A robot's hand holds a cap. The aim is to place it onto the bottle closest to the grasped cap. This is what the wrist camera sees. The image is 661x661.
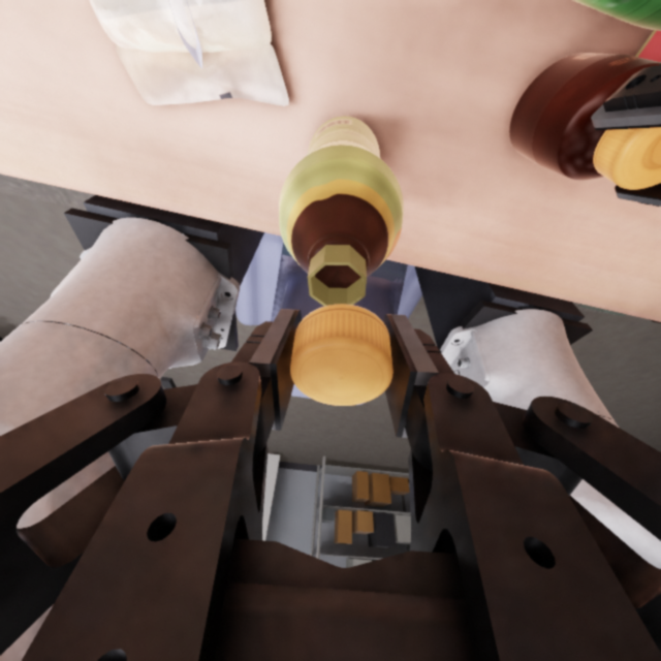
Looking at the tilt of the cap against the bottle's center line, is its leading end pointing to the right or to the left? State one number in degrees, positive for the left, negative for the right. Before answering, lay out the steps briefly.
Leading end at (341, 340)
10 mm back along its center line: (341, 362)
If it were straight, that would be at (340, 365)
The difference has a component of 0.0 px to the right
At about 3.19 px/mm, that's 0.0 / 3.19 = 0.0 mm
Its back end leans asin(0.0 / 10) = 0° that way
Answer: 0
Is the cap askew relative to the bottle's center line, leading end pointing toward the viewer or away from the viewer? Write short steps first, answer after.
Leading end at (341, 340)
10 mm back along its center line: (341, 362)
If it were straight, that would be at (340, 365)
The difference has a component of 2.4 px toward the viewer
At about 1.82 px/mm, that's 2.4 / 1.82 = 1.3 mm
Its back end leans asin(1.3 / 10) = 7° that way, so its leading end points away from the viewer
Answer: away
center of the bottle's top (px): (336, 287)
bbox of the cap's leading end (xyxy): [295, 301, 388, 371]
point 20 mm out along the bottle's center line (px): (334, 320)
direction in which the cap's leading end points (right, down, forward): [0.05, -0.65, 0.76]
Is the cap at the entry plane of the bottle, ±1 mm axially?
no
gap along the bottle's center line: 31.2 mm
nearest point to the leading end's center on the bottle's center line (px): (333, 343)
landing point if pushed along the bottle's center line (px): (343, 283)
